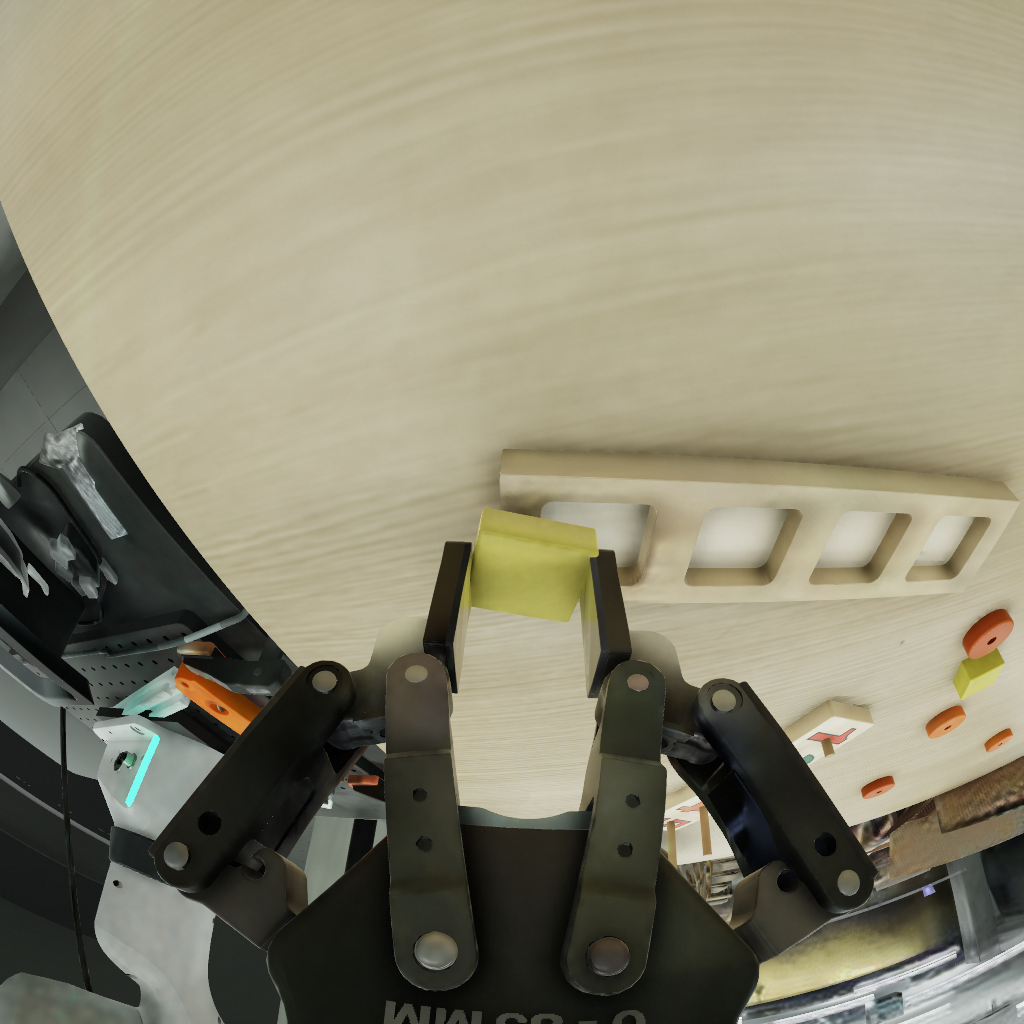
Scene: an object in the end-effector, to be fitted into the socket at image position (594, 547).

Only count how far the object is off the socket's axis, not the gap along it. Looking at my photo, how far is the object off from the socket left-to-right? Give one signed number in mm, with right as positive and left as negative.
-20.0 mm

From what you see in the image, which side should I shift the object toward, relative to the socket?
The right

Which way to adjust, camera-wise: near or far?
Far.

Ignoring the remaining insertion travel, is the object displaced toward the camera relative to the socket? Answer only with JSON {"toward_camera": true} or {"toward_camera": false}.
{"toward_camera": true}

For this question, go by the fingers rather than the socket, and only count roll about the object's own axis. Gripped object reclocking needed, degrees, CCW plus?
+10°

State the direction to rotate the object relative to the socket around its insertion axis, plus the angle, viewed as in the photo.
counterclockwise, 12°

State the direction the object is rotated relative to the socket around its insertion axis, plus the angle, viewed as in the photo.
clockwise, 12°

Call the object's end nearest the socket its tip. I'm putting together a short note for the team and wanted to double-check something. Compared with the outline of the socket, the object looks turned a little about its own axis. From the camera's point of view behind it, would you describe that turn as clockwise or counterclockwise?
Clockwise
